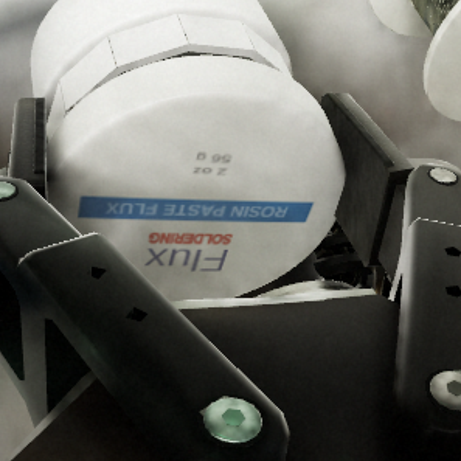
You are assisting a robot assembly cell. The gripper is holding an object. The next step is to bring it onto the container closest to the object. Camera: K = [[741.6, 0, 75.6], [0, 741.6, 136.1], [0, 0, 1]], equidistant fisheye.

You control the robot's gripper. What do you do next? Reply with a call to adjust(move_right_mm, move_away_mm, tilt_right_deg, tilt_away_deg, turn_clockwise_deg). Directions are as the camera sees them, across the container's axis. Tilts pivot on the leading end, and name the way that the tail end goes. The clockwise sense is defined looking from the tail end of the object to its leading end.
adjust(0.3, 0.0, 4, 9, 0)

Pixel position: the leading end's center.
(188, 174)

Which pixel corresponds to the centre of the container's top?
(179, 141)

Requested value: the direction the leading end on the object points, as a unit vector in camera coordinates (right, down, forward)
[-0.04, -0.65, 0.76]

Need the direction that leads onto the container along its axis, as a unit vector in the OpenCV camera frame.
[-0.15, -0.73, 0.66]

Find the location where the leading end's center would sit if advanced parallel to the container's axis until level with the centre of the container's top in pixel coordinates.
(178, 141)

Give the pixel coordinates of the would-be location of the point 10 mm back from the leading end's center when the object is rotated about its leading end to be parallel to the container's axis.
(200, 211)

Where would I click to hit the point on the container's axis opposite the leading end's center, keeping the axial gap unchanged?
(190, 173)
